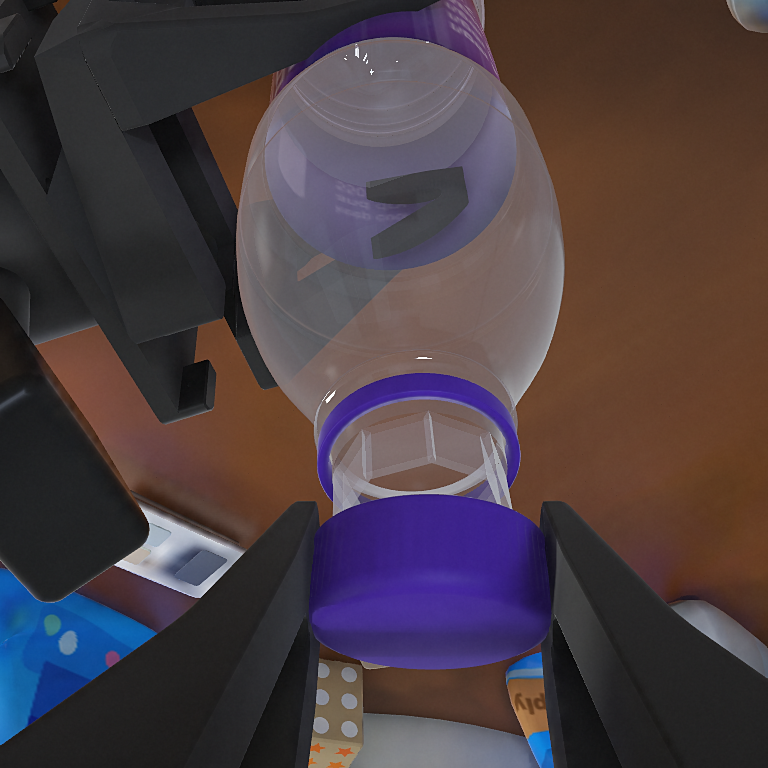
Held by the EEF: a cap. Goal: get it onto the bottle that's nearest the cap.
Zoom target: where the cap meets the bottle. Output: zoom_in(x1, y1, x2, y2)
zoom_in(210, 360, 570, 720)
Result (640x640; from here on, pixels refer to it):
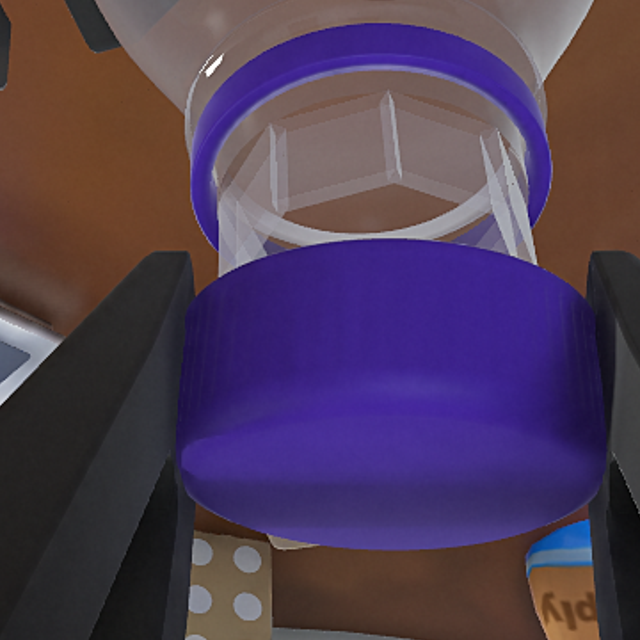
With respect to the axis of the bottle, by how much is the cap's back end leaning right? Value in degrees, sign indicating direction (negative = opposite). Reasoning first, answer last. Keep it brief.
Leading end at [388, 333]
10 mm back along its center line: [389, 468]
If it were straight, that would be at [399, 451]
The difference has a component of 11.3 px left
At about 14.77 px/mm, that's 11.3 / 14.77 = 0.8 mm
Its back end leans asin(0.8 / 10) = 5° that way, so its leading end points right
=> -5
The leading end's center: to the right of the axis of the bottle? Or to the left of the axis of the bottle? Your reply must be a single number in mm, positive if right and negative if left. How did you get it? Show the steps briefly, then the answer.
Leading end at [388, 333], bottle at [380, 284]
Gap along the axis ≈ 6.3 mm
Pushed straight on, it lands at [382, 266]
Its miss has a component of 3.0 px right
Scale that way ≈ 13.27 px/mm
Offset = 3.0 / 13.27 = 0.2 mm
=> +0.2
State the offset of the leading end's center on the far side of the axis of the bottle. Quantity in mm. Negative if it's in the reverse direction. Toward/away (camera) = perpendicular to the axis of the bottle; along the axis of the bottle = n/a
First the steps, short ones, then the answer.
Leading end at [388, 333], bottle at [380, 284]
Gap along the axis ≈ 6.3 mm
Pushed straight on, it lands at [382, 266]
Its miss has a component of 17.5 px to the near side
Scale that way ≈ 8.66 px/mm
Offset = 17.5 / 8.66 = 2.0 mm
=> -2.0
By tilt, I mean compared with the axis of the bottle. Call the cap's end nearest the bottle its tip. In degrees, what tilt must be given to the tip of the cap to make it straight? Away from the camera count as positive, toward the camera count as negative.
+13°
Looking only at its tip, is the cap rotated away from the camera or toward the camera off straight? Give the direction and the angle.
Toward the camera, 13°
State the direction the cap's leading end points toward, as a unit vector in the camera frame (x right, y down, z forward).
[0.02, -0.82, 0.57]
